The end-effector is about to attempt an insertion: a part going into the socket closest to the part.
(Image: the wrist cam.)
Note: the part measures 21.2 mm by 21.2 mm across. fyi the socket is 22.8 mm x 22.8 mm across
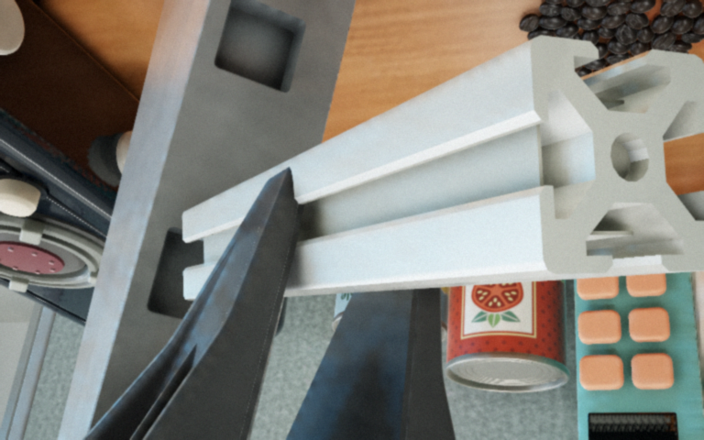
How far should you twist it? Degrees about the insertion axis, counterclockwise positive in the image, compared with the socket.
-16.0
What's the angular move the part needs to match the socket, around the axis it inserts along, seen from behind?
16.0 degrees clockwise
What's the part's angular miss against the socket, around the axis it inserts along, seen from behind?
16.0 degrees counterclockwise
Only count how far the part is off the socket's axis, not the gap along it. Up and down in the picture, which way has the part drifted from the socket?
Up
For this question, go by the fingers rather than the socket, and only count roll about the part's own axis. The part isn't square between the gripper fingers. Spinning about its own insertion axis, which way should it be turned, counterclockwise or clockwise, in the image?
clockwise
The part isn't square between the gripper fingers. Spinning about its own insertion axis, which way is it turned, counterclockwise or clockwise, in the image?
counterclockwise
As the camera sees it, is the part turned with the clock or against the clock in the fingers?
against
